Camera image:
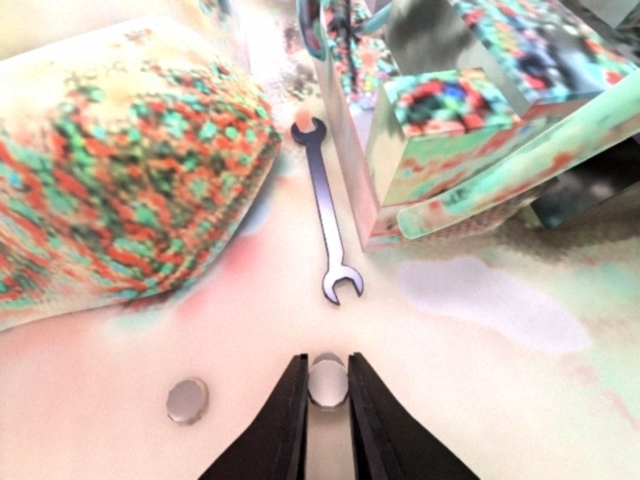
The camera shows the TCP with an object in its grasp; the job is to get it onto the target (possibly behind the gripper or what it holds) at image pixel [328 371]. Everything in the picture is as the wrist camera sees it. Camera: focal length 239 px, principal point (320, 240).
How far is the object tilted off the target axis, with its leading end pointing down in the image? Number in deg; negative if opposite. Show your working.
Leading end at (328, 386)
10 mm back along its center line: (328, 377)
If it were straight, that would be at (328, 390)
The difference has a component of 13.0 px up in the image
At about 3.41 px/mm, that's 13.0 / 3.41 = 3.8 mm
Its back end leans asin(3.8 / 10) = 22° that way, so its leading end points down in the image
Answer: 22
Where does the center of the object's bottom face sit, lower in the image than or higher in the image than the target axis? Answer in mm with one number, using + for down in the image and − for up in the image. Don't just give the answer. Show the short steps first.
Leading end at (328, 386), target at (328, 371)
Gap along the axis ≈ 9.5 mm
Pushed straight on, it lands at (327, 383)
Its miss has a component of 11.5 px down in the image
Scale that way ≈ 2.78 px/mm
Offset = 11.5 / 2.78 = 4.1 mm
Answer: 4.1
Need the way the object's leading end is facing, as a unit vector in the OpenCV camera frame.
[0.01, 0.73, 0.68]
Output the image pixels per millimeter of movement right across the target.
2.4
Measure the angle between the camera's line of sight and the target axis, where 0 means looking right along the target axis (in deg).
4 degrees
